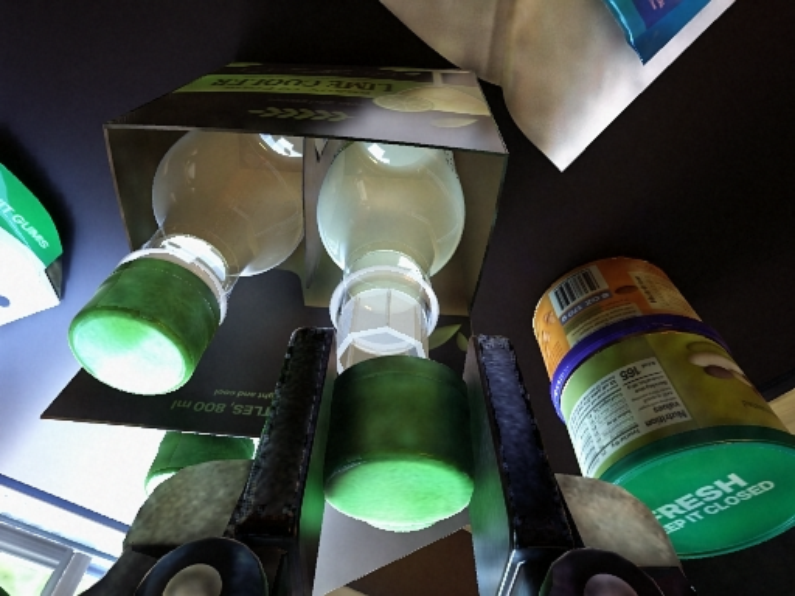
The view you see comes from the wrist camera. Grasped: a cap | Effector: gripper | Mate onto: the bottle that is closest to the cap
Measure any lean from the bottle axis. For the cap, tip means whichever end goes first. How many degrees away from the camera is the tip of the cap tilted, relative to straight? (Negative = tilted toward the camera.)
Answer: -6°
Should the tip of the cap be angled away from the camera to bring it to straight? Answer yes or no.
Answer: yes
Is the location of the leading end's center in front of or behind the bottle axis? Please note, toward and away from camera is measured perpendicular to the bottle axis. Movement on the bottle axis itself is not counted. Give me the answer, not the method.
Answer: in front
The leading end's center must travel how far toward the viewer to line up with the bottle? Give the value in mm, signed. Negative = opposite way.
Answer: -4.9
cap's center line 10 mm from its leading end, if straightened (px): (398, 447)
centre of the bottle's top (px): (380, 363)
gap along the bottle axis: 14.4 mm
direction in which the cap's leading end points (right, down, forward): [0.02, -0.67, 0.74]
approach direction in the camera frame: [0.02, -0.59, 0.81]
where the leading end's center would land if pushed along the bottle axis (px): (400, 347)
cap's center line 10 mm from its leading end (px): (398, 450)
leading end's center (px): (399, 400)
